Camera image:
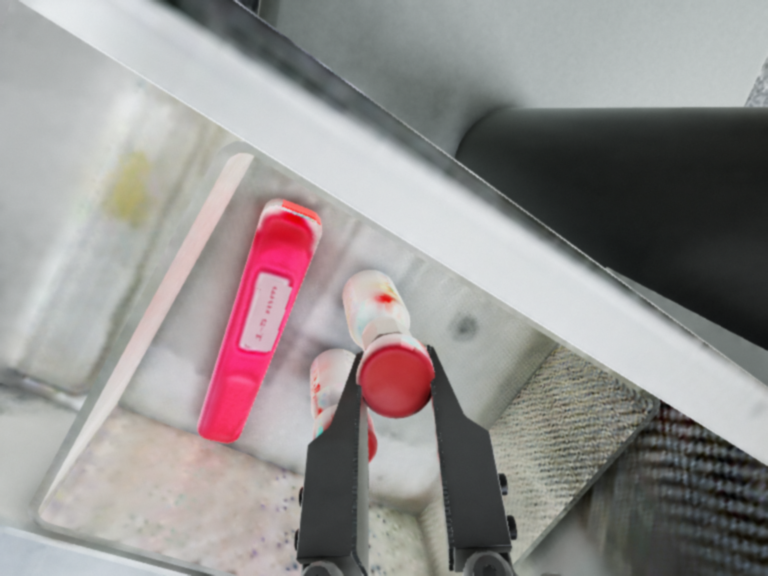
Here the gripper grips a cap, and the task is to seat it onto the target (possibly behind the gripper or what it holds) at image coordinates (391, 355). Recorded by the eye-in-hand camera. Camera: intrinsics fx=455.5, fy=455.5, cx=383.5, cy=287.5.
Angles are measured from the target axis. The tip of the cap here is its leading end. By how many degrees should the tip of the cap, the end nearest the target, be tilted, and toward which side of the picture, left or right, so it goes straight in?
7° to the left
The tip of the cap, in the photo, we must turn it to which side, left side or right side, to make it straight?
left
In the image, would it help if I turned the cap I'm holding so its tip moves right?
No
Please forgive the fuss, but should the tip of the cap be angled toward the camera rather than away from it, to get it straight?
Yes
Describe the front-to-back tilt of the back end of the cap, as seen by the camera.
Leaning toward the camera
